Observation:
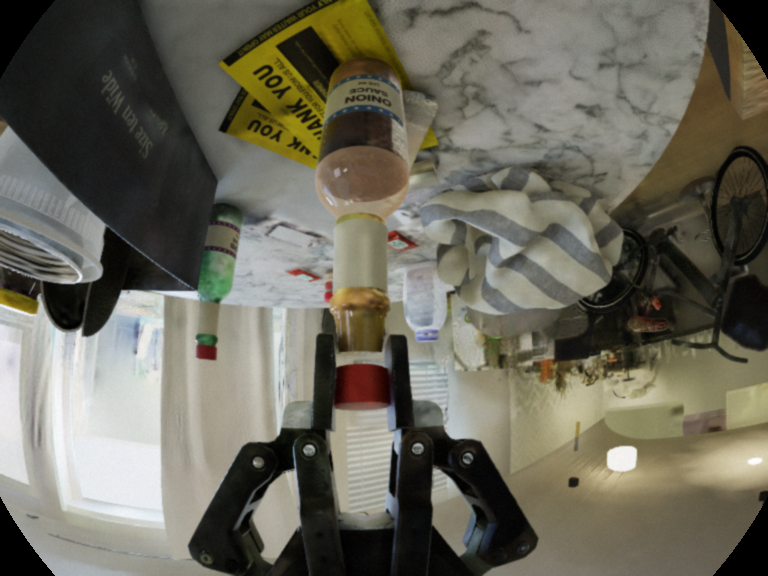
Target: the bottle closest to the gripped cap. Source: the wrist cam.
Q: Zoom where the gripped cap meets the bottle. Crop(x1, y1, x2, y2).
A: crop(320, 310, 420, 410)
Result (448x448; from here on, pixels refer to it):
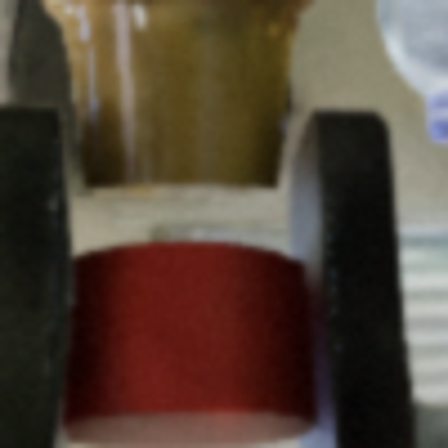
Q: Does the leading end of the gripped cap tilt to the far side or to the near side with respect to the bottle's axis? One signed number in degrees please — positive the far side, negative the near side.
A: 15
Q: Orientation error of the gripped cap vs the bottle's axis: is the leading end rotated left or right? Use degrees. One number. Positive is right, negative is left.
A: 0
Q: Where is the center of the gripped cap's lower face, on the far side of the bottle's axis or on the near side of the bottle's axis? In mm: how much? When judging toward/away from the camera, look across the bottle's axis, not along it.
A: Unclear from this view: probably between 23 mm to the near side and 1 mm to the far side. I'd look again from closer, or from another side.
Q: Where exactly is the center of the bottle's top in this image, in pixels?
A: (181, 192)
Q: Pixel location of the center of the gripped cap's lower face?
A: (179, 277)
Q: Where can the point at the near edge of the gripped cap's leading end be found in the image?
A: (178, 239)
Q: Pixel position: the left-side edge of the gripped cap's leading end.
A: (49, 278)
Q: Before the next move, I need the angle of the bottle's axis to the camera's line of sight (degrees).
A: 86 degrees
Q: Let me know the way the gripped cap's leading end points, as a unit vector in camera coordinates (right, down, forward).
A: [-0.05, -0.85, 0.52]
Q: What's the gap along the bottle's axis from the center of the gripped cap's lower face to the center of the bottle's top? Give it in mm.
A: 8 mm
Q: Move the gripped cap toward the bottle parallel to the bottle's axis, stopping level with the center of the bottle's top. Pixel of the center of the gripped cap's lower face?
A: (178, 191)
